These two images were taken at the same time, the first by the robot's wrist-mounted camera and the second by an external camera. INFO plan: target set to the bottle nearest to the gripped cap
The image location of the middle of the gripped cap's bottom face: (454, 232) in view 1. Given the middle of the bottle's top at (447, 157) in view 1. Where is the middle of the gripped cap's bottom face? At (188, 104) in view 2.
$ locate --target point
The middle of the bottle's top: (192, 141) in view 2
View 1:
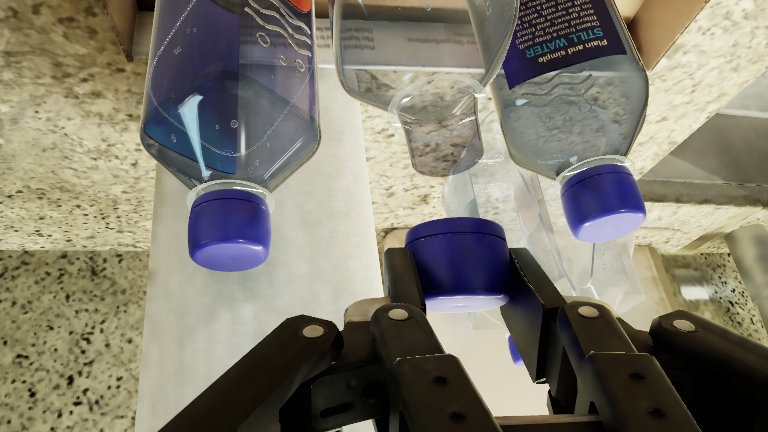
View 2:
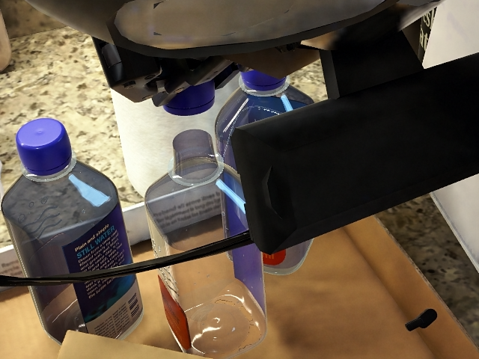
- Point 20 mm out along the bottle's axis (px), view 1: (459, 213)
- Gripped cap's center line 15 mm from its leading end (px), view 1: (457, 281)
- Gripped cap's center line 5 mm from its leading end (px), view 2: (187, 96)
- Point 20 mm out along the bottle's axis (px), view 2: (188, 114)
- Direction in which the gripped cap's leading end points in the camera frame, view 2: [0.07, 0.85, 0.53]
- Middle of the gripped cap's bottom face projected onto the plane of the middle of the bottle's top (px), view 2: (193, 138)
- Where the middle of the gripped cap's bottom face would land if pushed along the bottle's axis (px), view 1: (440, 162)
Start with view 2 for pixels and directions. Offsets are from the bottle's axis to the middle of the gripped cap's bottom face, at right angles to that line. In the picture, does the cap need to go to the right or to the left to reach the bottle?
It needs to go to the left.
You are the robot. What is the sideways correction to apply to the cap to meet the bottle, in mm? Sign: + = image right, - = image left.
-0.7 mm
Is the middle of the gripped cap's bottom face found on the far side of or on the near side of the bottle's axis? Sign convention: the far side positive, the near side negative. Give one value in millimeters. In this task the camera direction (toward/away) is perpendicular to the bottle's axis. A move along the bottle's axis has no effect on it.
+3.2
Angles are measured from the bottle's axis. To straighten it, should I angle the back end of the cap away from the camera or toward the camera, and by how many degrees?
Toward the camera, 11 degrees
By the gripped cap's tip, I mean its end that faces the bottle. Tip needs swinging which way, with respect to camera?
Away from the camera.
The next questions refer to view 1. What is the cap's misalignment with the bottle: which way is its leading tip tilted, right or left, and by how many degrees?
Right, 7 degrees
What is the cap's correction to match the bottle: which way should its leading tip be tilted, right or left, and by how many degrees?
Left, 7 degrees
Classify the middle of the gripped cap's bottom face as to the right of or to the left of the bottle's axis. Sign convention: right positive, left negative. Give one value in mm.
-2.5
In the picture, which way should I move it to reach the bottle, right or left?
right
